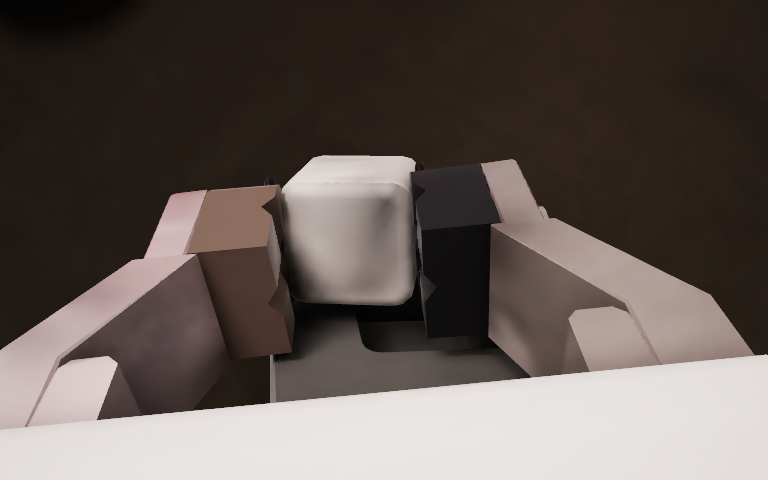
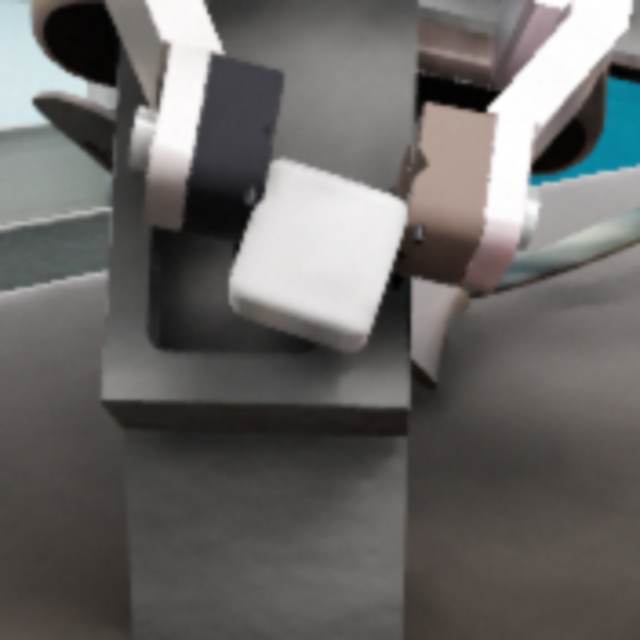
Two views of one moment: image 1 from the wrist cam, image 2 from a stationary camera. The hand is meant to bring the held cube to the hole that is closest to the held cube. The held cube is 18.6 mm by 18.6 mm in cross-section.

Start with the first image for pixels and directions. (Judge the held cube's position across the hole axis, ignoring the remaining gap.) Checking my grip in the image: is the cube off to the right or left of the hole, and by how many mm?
Left, 11.1 mm
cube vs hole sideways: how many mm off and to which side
11.1 mm, left
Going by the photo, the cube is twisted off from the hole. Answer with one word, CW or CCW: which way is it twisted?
CW
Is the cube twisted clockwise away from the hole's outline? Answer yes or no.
Yes
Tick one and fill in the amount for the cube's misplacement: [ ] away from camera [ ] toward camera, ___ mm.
Toward camera, 1.3 mm
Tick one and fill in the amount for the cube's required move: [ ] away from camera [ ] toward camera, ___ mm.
Away from camera, 1.3 mm
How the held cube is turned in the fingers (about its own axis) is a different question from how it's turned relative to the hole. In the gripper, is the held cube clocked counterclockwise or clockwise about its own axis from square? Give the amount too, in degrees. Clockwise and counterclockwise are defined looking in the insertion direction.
9° clockwise
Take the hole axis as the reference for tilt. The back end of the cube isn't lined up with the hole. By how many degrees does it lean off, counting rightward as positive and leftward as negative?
-6°
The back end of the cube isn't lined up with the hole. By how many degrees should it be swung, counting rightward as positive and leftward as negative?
+6°
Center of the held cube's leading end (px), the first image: (358, 283)
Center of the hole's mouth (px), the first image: (426, 306)
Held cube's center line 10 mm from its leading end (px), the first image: (356, 222)
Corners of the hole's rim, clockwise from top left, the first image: (345, 271), (475, 270), (523, 347), (364, 353)
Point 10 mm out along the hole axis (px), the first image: (433, 250)
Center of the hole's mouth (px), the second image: (235, 268)
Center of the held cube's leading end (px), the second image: (315, 272)
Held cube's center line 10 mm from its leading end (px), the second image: (317, 258)
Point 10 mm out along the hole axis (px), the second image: (228, 246)
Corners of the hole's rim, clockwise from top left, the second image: (153, 184), (324, 188), (319, 354), (145, 350)
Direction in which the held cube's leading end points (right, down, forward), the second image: [-0.09, 0.04, 1.00]
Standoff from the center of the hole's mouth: 3.8 mm
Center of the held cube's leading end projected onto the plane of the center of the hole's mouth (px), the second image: (316, 280)
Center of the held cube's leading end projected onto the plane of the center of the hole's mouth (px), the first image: (357, 303)
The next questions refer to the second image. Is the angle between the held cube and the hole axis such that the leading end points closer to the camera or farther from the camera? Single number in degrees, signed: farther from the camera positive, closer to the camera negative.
+8
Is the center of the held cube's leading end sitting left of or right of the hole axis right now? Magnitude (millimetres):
10.4 mm right
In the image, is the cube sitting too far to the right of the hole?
Yes
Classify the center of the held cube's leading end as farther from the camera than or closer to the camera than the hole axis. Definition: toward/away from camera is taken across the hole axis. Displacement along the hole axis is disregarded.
Closer
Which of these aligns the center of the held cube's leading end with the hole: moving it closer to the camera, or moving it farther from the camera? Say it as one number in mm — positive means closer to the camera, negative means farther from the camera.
-4.1
